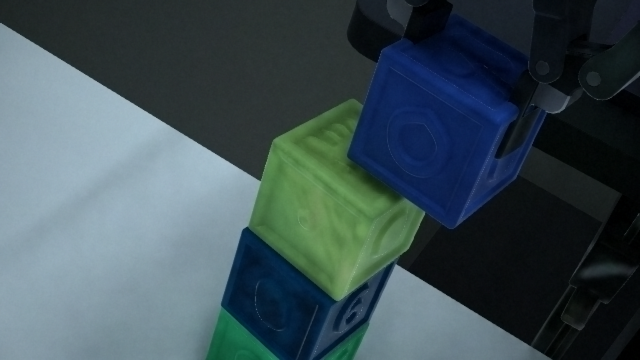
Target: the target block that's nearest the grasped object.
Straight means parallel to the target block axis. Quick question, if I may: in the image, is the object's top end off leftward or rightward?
It is off 1.6° leftward.
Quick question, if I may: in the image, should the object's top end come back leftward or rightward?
It should come back 1.6° rightward.
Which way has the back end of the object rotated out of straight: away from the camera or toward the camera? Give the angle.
Away from the camera, 2.4°
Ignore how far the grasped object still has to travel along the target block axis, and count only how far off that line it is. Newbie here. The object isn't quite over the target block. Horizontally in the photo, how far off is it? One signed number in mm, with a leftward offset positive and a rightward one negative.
-29.4 mm
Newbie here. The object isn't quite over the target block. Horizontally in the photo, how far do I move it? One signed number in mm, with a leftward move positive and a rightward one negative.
+29.4 mm
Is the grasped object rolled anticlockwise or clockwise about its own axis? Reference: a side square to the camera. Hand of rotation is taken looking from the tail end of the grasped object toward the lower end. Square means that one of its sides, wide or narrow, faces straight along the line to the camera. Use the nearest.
clockwise
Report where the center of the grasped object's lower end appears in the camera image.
(431, 169)
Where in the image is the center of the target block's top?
(362, 151)
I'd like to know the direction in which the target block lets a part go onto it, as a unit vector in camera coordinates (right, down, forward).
[-0.25, 0.72, 0.65]
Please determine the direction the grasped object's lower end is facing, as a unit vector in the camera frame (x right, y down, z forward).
[-0.24, 0.75, 0.61]
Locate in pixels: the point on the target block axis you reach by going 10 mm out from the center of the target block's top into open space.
(369, 133)
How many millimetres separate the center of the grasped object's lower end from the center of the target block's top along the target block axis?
3.4 mm
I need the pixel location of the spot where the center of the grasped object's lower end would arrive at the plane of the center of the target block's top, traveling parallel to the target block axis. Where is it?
(429, 175)
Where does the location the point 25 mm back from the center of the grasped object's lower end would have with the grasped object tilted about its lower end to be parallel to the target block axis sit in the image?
(452, 123)
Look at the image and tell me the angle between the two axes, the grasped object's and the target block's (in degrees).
2.8
